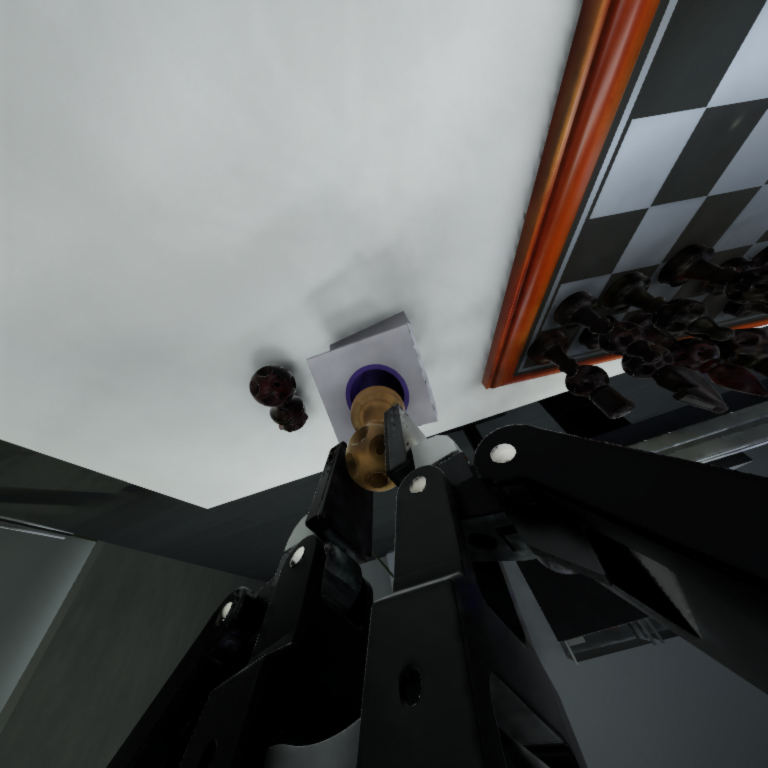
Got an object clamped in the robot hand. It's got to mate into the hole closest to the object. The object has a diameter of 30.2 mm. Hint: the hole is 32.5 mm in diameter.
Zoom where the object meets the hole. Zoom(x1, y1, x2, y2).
zoom(280, 360, 440, 520)
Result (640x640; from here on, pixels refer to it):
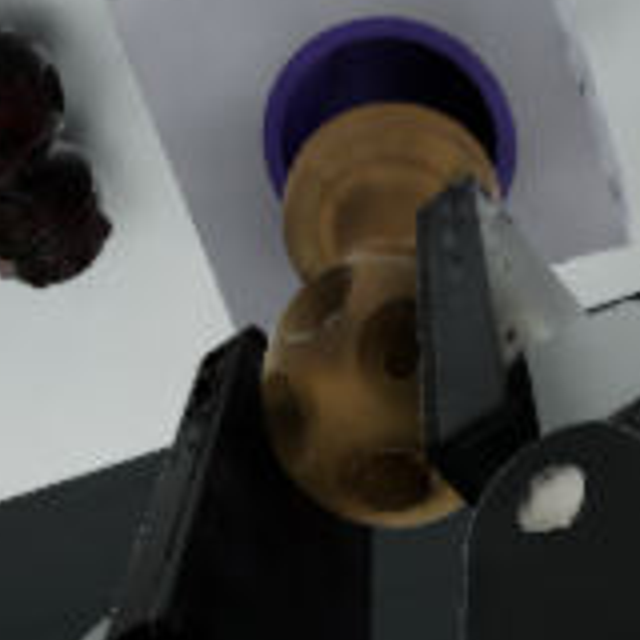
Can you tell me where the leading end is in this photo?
[392, 202]
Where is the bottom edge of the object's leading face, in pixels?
[393, 297]
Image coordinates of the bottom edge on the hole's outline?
[387, 249]
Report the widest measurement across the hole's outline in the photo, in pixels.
221 px
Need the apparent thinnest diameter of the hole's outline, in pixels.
208 px
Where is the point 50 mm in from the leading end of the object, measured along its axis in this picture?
[379, 421]
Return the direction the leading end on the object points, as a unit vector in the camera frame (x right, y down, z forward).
[0.00, -0.29, 0.96]
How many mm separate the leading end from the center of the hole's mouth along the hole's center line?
6.3 mm
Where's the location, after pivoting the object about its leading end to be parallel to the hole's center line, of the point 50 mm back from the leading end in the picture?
[287, 382]
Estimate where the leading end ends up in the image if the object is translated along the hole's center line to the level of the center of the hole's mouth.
[400, 188]
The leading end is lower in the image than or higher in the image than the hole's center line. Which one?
lower
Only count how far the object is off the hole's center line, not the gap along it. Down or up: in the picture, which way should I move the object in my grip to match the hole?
up
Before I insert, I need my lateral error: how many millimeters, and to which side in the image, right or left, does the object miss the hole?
2.1 mm, right
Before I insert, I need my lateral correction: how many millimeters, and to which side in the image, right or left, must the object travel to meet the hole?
2.1 mm, left
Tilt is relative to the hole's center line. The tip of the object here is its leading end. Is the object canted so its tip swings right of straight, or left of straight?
Left
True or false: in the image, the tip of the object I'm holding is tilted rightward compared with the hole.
False
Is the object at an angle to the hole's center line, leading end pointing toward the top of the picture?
yes
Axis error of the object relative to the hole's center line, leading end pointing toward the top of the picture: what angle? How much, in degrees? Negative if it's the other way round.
4
